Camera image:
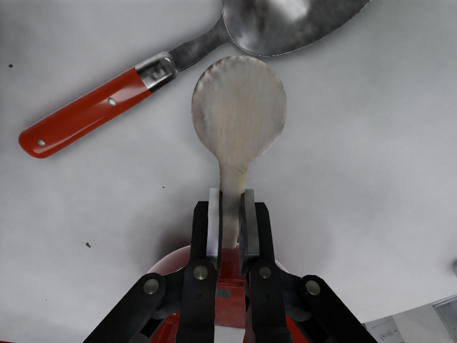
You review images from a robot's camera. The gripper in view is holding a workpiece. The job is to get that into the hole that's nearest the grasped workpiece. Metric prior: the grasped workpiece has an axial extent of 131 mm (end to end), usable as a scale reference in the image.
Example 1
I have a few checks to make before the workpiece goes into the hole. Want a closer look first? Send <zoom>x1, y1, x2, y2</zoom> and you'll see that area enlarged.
<zoom>120, 140, 280, 300</zoom>
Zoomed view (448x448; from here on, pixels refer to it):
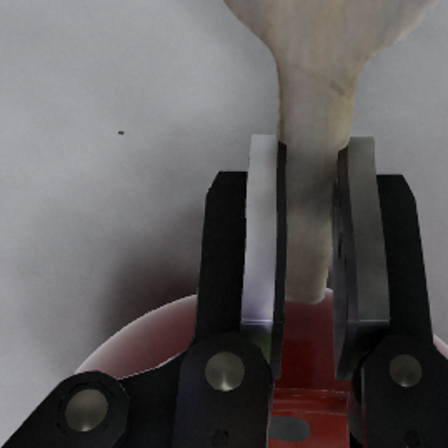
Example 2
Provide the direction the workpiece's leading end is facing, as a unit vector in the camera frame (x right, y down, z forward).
[-0.05, 0.64, 0.77]
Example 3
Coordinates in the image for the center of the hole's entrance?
[281, 427]
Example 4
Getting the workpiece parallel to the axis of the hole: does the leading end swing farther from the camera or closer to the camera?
Closer
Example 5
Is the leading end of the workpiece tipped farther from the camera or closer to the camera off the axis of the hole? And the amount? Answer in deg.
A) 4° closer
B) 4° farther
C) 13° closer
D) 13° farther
D
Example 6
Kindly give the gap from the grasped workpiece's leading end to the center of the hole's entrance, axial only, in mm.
44.9 mm
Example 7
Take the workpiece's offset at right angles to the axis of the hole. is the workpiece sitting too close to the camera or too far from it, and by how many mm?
too far from the camera, 9.2 mm
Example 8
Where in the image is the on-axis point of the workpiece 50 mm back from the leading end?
[307, 179]
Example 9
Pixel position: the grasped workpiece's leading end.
[295, 293]
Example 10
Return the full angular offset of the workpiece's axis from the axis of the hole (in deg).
13°
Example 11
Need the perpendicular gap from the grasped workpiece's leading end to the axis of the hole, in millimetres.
9.2 mm
